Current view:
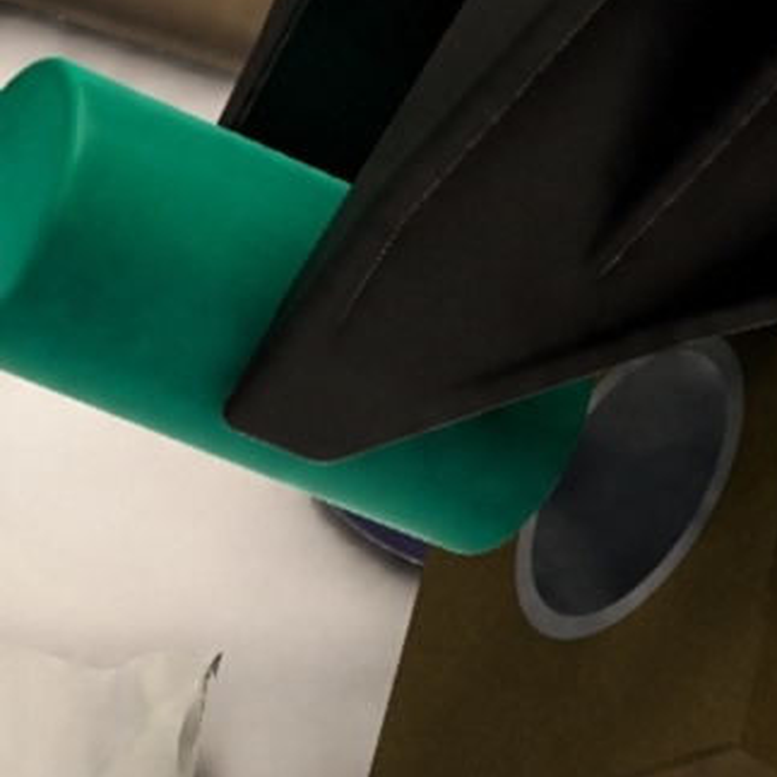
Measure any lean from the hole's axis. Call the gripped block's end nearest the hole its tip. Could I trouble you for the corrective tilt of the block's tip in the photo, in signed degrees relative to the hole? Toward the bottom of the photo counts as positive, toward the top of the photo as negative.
+7°
